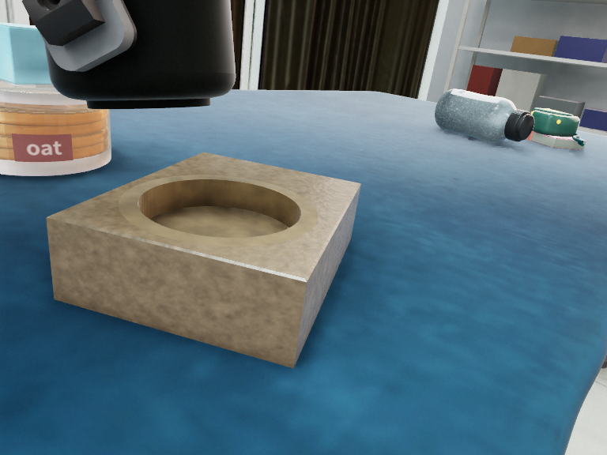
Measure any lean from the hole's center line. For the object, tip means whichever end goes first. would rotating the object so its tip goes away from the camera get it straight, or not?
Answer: yes
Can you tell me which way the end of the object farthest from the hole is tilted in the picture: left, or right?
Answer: Left
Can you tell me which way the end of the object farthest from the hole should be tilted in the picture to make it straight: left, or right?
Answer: Right
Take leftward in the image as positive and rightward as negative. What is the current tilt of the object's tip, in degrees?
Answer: -7°
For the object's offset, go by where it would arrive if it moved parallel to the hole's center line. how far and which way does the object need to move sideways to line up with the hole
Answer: 26.2 mm right
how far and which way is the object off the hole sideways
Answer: 26.2 mm left
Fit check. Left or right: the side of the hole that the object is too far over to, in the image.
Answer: Left
